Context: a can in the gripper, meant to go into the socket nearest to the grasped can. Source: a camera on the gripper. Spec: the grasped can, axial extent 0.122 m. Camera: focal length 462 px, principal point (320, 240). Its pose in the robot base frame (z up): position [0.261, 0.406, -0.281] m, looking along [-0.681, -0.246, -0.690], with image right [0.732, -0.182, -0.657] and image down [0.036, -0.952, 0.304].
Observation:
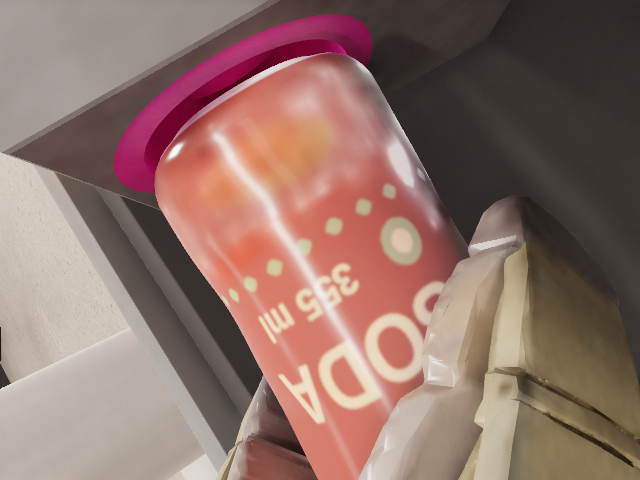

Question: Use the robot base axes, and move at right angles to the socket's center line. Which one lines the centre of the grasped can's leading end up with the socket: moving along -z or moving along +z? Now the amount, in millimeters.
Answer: -z, 7.1 mm

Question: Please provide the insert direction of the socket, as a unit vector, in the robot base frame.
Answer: [-0.45, 0.89, 0.00]

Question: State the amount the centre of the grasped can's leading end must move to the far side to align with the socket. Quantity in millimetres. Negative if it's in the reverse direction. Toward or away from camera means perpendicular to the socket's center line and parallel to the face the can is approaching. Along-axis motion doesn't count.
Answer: 10.6

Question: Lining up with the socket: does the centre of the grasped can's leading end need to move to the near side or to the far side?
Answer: Far side

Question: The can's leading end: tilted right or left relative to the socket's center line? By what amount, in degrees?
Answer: Left, 1°

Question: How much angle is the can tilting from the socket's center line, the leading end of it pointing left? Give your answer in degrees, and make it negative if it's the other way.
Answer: 1

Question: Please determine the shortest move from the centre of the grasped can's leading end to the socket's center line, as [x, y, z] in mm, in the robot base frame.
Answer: [-7.0, -3.5, -7.1]

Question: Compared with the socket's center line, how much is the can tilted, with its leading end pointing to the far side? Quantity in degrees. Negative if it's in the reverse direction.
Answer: 0

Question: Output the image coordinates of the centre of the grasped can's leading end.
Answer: (252, 118)

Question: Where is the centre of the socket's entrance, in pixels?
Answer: (251, 119)

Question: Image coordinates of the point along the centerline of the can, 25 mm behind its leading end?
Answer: (298, 195)

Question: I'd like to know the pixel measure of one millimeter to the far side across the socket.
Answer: 1.3

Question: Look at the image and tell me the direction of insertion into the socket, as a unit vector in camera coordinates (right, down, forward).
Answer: [-0.49, -0.87, 0.09]

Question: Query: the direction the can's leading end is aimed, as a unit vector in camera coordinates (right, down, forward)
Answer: [-0.52, -0.85, 0.08]

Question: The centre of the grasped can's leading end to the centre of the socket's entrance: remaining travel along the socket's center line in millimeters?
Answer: 4.1 mm

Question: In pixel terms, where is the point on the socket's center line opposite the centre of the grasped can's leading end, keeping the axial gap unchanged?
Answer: (258, 130)

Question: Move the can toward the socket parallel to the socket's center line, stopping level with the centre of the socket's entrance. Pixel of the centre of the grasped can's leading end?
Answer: (245, 105)
